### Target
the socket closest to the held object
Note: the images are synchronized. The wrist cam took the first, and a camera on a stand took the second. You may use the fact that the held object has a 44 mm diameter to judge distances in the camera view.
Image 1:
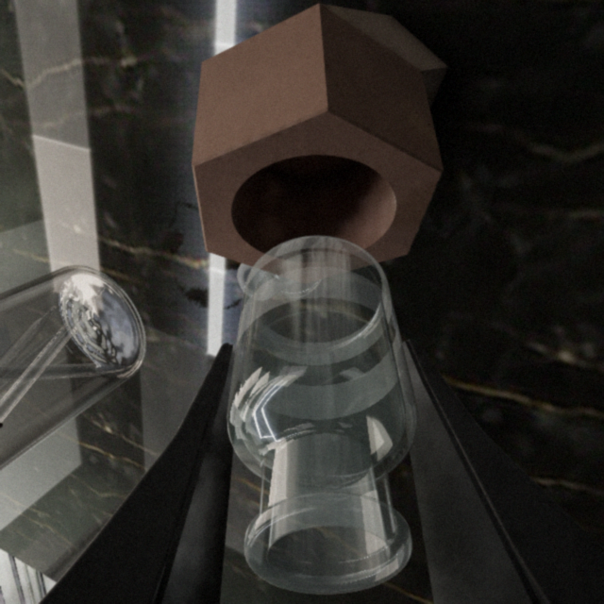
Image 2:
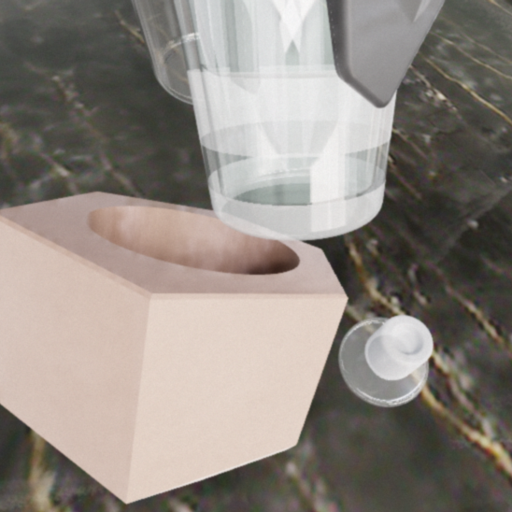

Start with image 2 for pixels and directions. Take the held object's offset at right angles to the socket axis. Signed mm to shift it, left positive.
21 mm

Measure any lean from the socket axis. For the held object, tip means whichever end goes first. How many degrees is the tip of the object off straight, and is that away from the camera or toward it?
14°, away from the camera

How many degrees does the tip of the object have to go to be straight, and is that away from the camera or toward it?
14°, toward the camera

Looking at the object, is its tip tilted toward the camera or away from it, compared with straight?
away

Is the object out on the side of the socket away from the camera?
Yes

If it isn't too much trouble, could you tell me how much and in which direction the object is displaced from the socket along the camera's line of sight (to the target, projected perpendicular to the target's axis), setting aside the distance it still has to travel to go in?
14 mm away from the camera

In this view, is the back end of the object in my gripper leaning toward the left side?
Yes

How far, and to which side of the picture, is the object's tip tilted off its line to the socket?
18° to the right
